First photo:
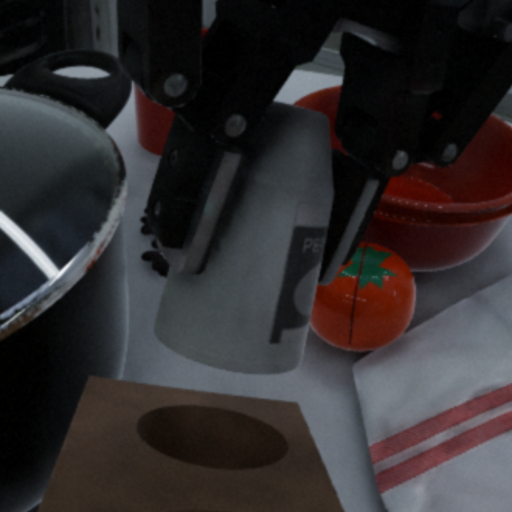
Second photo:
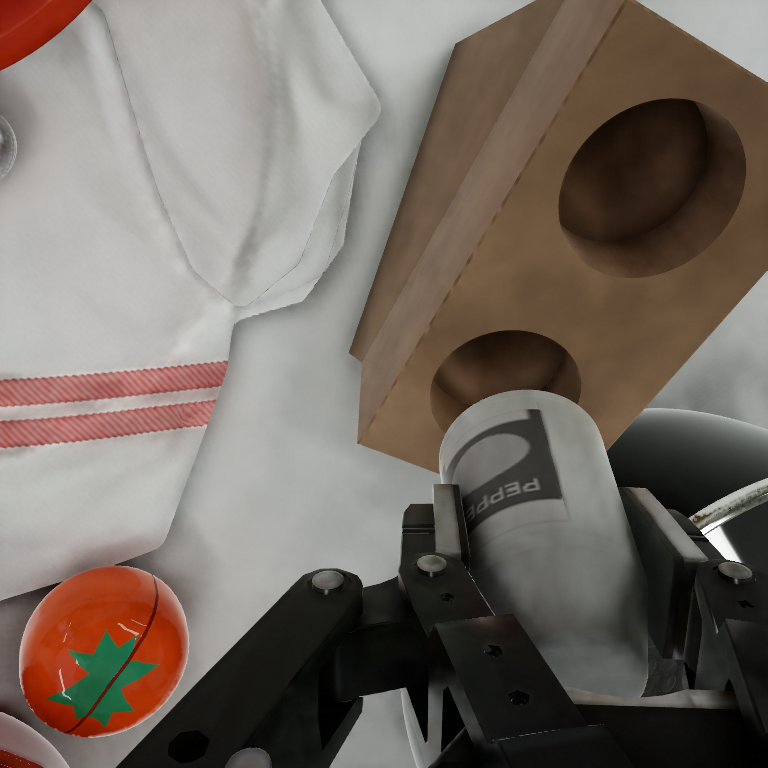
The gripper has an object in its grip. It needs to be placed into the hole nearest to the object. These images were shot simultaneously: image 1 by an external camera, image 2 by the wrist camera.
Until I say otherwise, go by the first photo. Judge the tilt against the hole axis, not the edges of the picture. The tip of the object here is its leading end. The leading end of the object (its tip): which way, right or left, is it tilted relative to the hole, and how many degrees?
Left, 4°

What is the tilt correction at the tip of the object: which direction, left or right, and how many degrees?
Right, 4°

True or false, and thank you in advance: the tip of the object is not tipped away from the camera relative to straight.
False
